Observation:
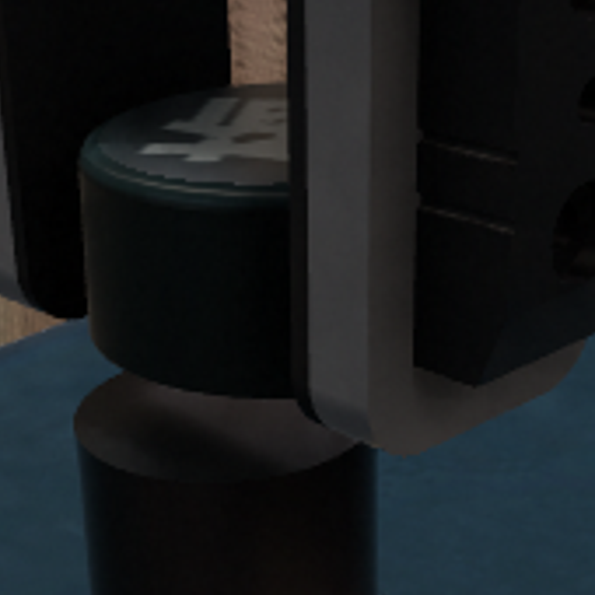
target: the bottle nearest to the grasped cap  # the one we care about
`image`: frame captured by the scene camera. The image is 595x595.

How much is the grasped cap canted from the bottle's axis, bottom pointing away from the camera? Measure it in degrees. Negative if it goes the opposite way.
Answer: -1
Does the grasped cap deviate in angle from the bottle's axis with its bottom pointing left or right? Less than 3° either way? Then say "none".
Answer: none
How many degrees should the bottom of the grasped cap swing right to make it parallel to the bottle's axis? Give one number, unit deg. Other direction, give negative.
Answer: 1
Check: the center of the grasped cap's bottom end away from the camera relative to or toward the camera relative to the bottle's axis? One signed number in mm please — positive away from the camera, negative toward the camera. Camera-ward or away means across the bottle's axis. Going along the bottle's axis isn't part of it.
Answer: -2.4
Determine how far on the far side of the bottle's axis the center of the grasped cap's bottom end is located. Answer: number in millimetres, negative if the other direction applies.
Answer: -2.4
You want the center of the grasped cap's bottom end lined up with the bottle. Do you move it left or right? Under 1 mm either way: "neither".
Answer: Left
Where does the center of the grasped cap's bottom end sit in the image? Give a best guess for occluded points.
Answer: (284, 320)
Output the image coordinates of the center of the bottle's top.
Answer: (223, 411)
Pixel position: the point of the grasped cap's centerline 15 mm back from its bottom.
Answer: (281, 128)
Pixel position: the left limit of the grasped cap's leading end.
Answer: (89, 327)
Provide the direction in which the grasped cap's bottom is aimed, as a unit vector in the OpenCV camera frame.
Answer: [0.09, 0.90, 0.42]
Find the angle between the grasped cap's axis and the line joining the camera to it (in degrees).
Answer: 68°
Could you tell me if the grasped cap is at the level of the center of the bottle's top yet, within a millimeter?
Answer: No
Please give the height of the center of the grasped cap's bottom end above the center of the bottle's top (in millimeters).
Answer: 8.6 mm
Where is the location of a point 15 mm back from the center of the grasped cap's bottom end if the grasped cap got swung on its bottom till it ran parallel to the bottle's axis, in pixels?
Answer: (278, 129)
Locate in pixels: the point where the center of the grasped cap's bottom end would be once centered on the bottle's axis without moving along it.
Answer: (217, 312)
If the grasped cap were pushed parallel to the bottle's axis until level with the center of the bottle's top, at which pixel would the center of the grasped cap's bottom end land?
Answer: (288, 421)
